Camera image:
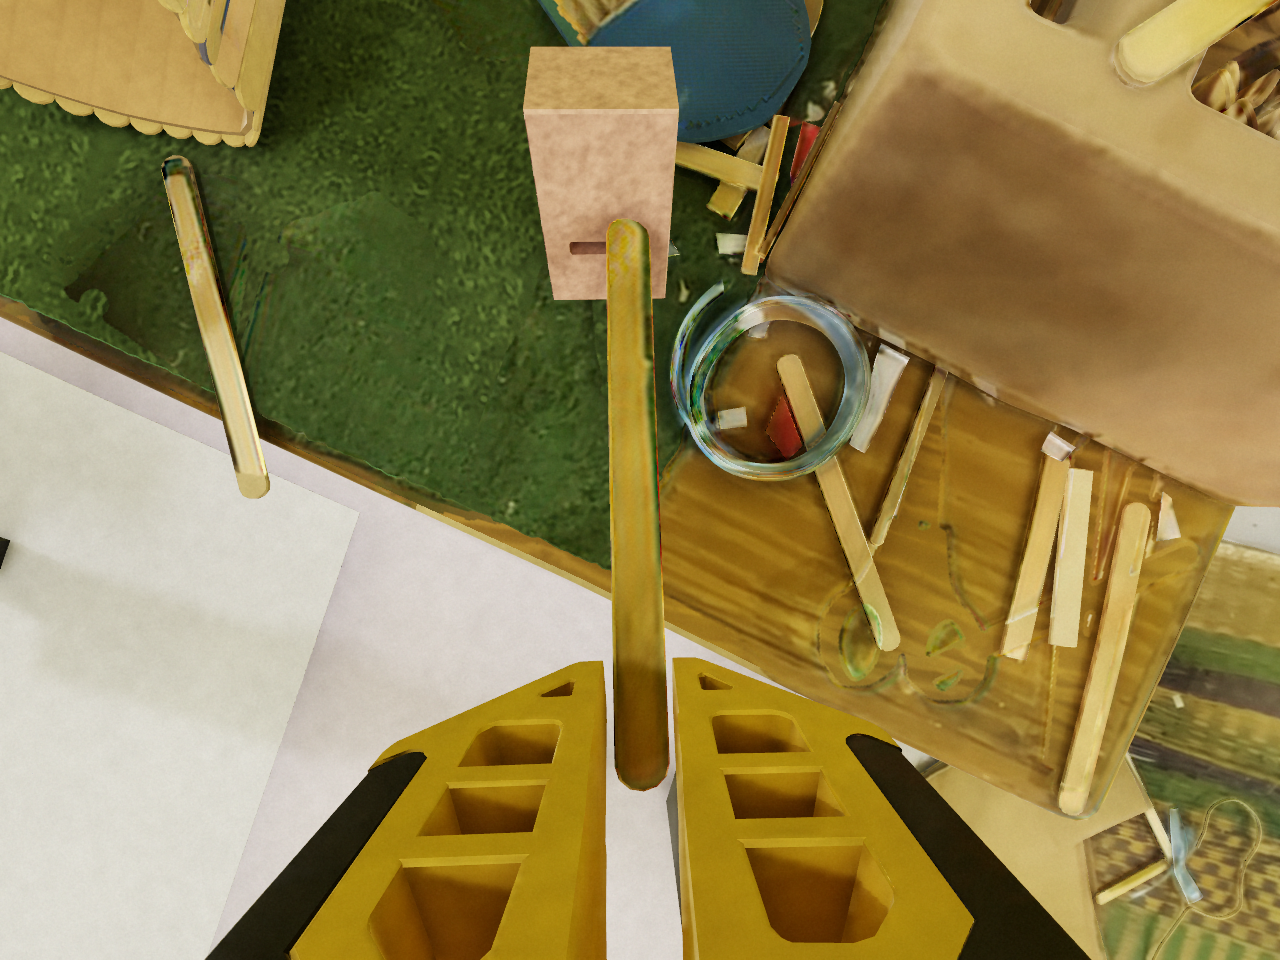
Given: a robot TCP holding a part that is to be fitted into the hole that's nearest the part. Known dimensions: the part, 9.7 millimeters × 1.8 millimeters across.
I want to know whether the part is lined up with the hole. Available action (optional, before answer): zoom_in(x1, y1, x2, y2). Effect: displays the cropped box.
zoom_in(510, 110, 760, 360)
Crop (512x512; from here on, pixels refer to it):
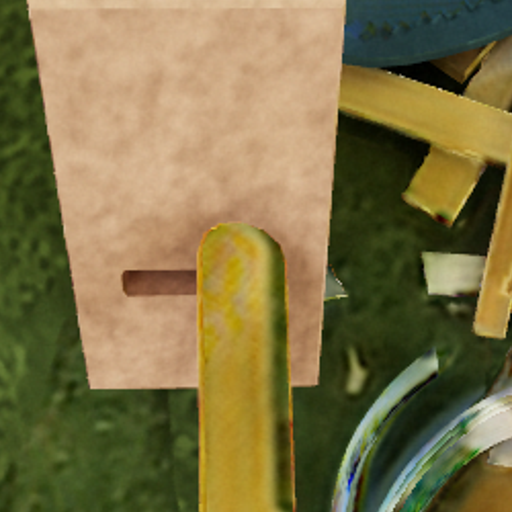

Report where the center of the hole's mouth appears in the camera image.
[171, 282]

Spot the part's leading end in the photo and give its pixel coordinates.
[240, 225]

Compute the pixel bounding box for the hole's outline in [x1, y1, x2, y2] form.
[121, 269, 220, 296]

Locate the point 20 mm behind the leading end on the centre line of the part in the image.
[245, 391]

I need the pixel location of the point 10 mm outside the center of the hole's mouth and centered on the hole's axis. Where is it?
[170, 342]

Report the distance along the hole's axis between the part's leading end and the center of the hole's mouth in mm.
2.8 mm

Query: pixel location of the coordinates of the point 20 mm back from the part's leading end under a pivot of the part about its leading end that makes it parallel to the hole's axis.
[246, 354]

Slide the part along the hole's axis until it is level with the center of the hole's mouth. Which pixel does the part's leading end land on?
[240, 209]

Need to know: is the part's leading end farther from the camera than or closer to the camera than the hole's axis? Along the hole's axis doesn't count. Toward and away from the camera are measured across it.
Closer

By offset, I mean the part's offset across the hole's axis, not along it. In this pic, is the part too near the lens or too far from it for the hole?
Too near

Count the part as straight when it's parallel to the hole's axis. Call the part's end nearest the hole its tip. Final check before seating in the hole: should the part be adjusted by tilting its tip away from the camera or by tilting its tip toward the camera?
It should be adjusted by tilting its tip 15.8° away from the camera.

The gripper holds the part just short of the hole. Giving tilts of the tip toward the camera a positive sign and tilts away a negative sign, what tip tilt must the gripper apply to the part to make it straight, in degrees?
-15.8°

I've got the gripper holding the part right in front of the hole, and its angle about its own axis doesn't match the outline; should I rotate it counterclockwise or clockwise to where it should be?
Rotate it 12.4° counterclockwise.
